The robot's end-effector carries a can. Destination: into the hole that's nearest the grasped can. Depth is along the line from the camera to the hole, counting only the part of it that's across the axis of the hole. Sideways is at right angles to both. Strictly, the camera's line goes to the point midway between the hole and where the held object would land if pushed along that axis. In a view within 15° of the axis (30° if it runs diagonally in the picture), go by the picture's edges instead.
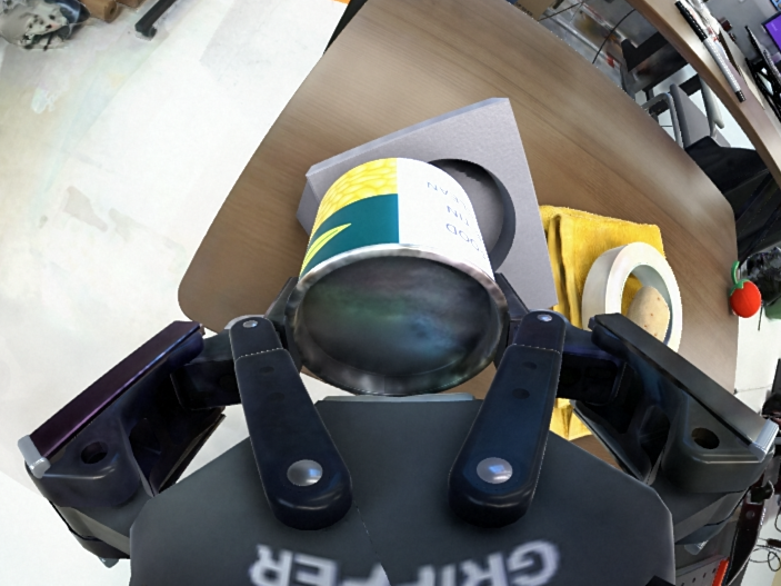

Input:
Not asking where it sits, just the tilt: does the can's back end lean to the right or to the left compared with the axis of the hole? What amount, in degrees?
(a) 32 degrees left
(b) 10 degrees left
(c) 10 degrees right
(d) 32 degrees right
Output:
b
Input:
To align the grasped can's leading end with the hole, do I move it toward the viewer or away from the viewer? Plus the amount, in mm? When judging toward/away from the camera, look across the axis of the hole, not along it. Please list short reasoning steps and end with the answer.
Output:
Leading end at (395, 230), hole at (448, 230)
Gap along the axis ≈ 12.7 mm
Pushed straight in, it lands at (393, 221)
Its miss has a component of 31.0 px toward the viewer
Scale that way ≈ 2.17 px/mm
Offset = 31.0 / 2.17 = 14.3 mm
Answer: Away, 14.3 mm
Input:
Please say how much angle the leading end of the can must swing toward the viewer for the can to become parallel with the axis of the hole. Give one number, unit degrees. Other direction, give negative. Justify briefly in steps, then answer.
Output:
Leading end at (395, 230)
50 mm back along its center line: (396, 324)
If it were straight, that would be at (410, 289)
The difference has a component of 30.1 px away from the viewer
At about 2.98 px/mm, that's 30.1 / 2.98 = 10.1 mm
Its back end leans asin(10.1 / 50) = 12° that way, so its leading end points toward the viewer
Answer: -12
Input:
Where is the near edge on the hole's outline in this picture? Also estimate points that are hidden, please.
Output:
(420, 164)
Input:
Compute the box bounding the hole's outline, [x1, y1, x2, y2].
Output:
[375, 158, 516, 294]
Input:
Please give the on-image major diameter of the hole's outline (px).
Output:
143 px
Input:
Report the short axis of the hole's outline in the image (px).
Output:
133 px
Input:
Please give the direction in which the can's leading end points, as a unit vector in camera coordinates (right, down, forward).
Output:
[0.00, -0.63, 0.78]
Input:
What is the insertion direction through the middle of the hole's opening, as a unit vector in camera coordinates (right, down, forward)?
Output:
[-0.08, -0.41, 0.91]
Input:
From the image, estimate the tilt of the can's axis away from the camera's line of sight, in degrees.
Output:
34 degrees
